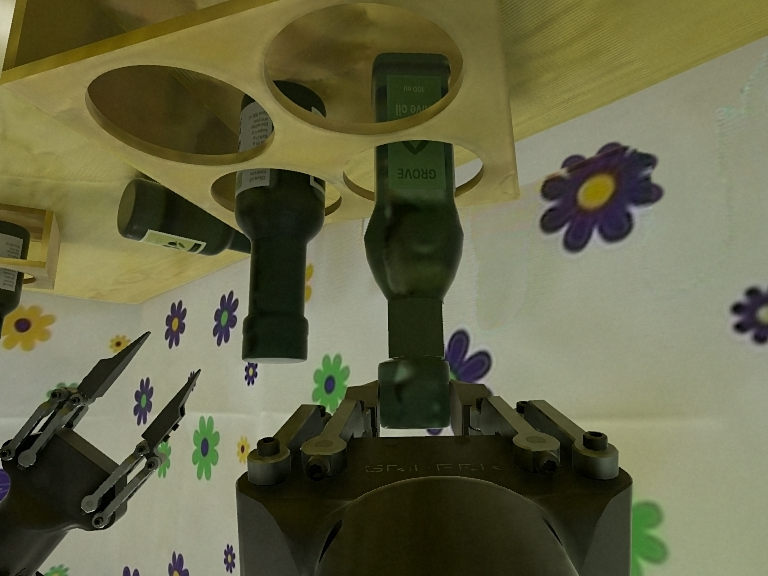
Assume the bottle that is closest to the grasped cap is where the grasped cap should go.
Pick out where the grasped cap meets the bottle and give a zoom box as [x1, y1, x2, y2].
[320, 320, 450, 450]
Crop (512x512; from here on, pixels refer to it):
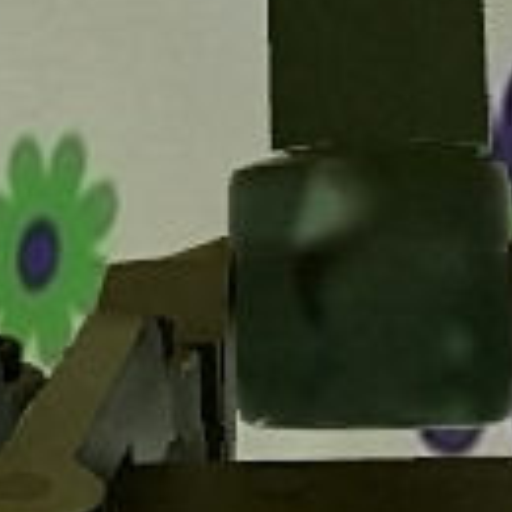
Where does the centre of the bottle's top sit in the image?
(383, 152)
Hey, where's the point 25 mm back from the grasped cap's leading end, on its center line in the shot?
(374, 389)
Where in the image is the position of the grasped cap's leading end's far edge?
(368, 172)
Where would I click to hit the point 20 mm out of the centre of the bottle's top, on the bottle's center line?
(388, 332)
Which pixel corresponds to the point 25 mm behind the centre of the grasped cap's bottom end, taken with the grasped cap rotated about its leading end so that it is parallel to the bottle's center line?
(374, 389)
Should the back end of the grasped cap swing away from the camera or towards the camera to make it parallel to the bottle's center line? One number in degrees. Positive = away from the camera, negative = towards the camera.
-1
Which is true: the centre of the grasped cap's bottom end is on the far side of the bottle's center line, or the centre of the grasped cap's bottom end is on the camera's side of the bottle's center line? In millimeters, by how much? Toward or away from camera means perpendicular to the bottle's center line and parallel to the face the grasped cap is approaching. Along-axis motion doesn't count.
Unclear from this view: somewhere between 18 mm to the camera's side and 1 mm to the far side. I'd look again from closer, or from another side.
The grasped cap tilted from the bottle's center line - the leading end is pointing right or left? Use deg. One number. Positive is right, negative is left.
0
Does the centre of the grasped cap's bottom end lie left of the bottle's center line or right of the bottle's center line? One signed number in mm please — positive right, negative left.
-2
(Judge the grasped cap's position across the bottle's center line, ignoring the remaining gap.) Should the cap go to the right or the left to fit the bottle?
It should go to the right.
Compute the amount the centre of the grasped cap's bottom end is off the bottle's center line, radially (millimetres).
3 mm
